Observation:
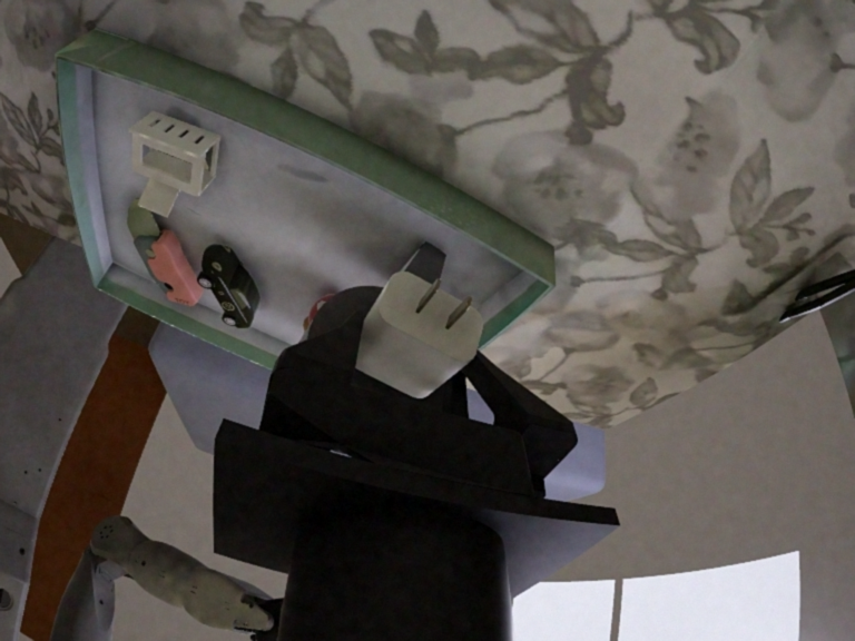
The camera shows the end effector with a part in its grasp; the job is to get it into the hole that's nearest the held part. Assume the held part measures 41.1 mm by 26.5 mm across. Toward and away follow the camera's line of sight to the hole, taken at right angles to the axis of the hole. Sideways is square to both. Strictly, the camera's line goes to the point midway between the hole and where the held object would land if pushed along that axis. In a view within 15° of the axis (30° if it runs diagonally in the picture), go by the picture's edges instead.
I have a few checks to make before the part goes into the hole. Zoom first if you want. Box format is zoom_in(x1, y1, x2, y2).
zoom_in(280, 220, 500, 440)
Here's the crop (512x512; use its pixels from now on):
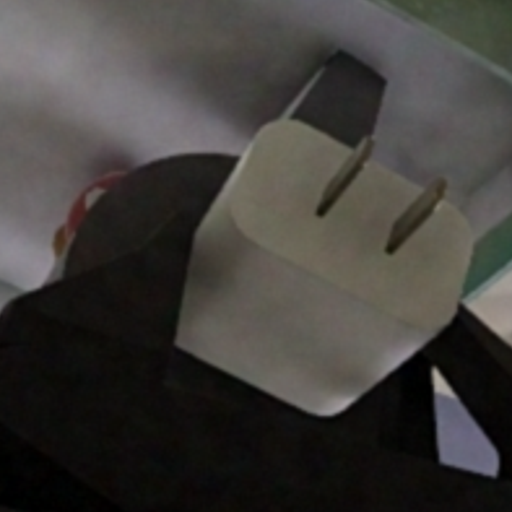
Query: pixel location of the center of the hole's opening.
(247, 316)
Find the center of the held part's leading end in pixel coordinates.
(266, 325)
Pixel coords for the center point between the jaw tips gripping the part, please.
(295, 268)
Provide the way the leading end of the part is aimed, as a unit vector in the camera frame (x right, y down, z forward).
[-0.41, 0.47, 0.78]
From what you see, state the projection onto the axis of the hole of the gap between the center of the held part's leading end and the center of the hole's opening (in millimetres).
5.9 mm
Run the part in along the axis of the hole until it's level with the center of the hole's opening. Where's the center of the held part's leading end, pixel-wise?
(253, 336)
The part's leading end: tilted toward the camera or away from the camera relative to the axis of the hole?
Away
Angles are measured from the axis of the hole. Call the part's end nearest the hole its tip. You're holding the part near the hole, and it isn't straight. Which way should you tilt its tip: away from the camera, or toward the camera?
toward
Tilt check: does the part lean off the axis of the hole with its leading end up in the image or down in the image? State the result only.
Down
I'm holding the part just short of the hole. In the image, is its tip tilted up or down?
Down
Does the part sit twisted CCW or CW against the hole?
It sits twisted 2° CCW.
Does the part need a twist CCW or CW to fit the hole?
It needs a 2° twist CW.
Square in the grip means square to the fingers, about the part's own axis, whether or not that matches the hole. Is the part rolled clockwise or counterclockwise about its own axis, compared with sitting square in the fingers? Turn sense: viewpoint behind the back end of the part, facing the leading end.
Clockwise
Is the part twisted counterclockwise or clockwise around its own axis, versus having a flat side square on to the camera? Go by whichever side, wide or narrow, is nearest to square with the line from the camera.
Counterclockwise
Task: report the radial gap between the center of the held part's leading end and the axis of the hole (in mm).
4.3 mm
